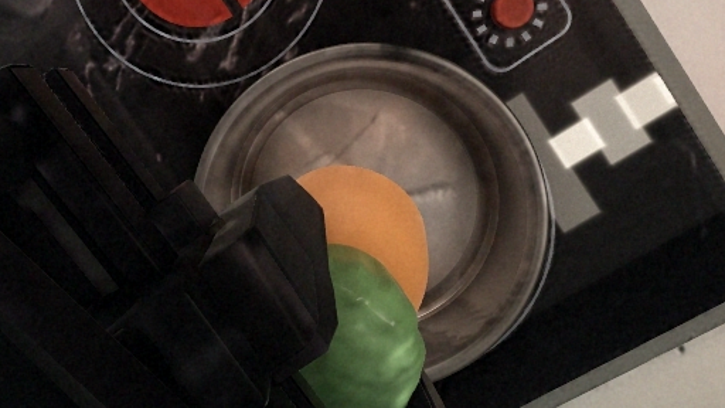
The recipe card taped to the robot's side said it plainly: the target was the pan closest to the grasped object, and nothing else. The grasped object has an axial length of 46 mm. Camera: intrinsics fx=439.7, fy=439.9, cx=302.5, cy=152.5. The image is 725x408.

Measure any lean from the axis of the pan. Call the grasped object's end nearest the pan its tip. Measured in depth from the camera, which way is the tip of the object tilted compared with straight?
Toward the camera

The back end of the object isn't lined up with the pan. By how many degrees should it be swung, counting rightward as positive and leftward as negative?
+6°

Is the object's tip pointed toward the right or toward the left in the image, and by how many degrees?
Toward the right, 6°

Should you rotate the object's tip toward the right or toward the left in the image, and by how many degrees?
Toward the left, 6°

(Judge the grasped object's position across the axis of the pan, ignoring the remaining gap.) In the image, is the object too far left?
Yes

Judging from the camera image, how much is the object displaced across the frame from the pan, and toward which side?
5 mm toward the left

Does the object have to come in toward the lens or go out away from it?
out

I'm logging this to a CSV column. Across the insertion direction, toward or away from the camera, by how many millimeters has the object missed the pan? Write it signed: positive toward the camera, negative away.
1
